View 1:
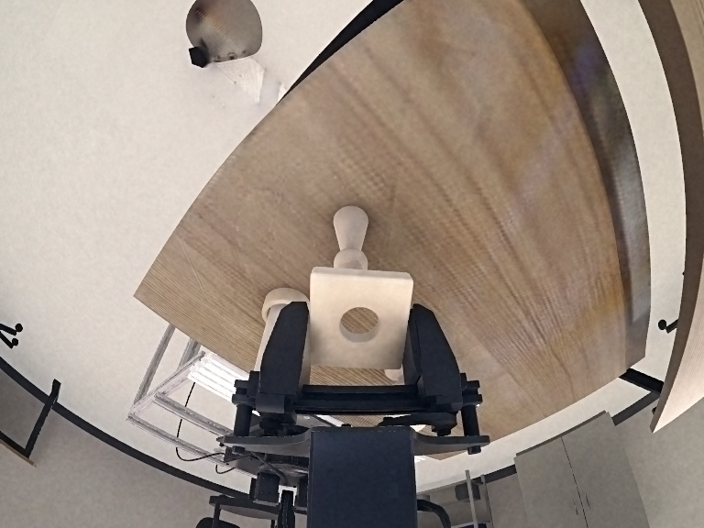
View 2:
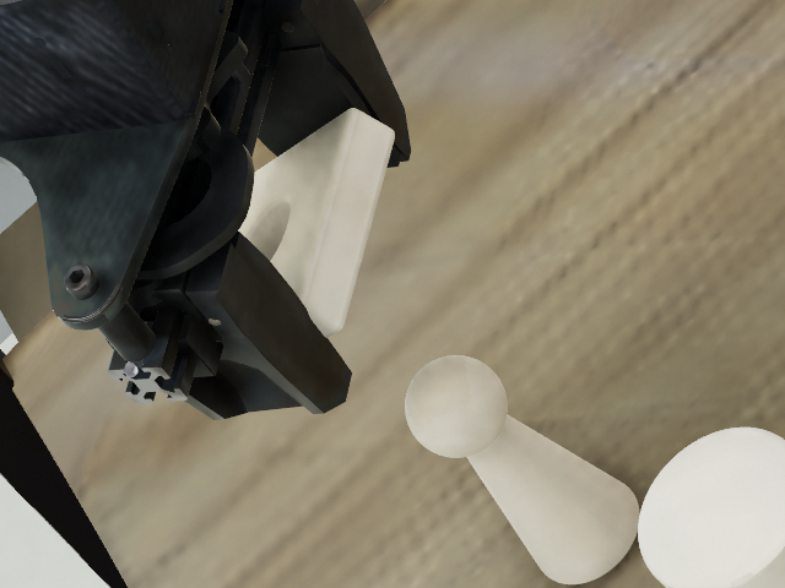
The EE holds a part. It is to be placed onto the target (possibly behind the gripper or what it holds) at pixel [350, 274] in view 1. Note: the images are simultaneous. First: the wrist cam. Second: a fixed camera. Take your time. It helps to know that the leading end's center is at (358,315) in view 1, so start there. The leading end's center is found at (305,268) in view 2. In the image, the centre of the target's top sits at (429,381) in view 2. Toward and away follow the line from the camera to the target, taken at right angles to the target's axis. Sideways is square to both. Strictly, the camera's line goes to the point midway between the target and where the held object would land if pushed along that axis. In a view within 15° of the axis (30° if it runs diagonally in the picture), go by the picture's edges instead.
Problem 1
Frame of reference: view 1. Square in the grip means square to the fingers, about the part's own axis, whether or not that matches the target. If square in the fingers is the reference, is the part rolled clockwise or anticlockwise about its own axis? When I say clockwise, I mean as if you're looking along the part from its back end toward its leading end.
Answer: clockwise

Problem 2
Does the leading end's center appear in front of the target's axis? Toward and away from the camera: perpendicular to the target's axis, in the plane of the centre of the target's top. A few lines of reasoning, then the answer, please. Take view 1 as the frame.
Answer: View 1: leading end at (358,315), target at (350,274)
View 2: leading end at (305,268), target at (429,381)
Let g be the gap along the axis, d the offset away from view 1's camera, and s the offset to the right in view 1
s ≈ 3.8 mm
In view 1 it looks 19.0 mm out along the axis: 0.63 g + 0.78 d - 0.01 s = 19.0
In view 2 it looks 30.9 mm out along the axis: 0.74 g - 0.48 d + 0.47 s = 30.9
Solving: g = 36.2 mm, d = -4.8 mm
=> yes

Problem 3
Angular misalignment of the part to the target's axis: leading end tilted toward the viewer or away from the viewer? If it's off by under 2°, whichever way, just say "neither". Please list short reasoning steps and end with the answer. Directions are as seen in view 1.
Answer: If it were straight, the part would be seen about 46° from end-on
It's seen about 25° from end-on
Its back end leans 46 - 25 = 21° toward the viewer, so its leading end points away from the viewer
=> away

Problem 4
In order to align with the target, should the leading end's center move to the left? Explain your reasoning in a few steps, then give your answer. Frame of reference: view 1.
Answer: Leading end at (358,315), target at (350,274)
Gap along the axis ≈ 36.3 mm
Pushed straight on, it lands at (357,268)
Its miss has a component of 6.8 px to the right
Scale that way ≈ 1.8 px/mm
Offset = 6.8 / 1.8 = 3.8 mm
=> yes

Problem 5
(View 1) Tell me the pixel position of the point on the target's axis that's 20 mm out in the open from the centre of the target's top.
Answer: (350,299)

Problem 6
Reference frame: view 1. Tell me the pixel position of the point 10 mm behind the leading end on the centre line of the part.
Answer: (359,325)

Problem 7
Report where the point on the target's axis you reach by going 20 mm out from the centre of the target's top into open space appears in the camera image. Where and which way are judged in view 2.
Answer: (372,326)

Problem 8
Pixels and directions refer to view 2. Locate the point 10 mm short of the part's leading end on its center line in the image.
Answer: (261,244)

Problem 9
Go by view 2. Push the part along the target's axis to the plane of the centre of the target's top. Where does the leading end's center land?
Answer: (411,369)
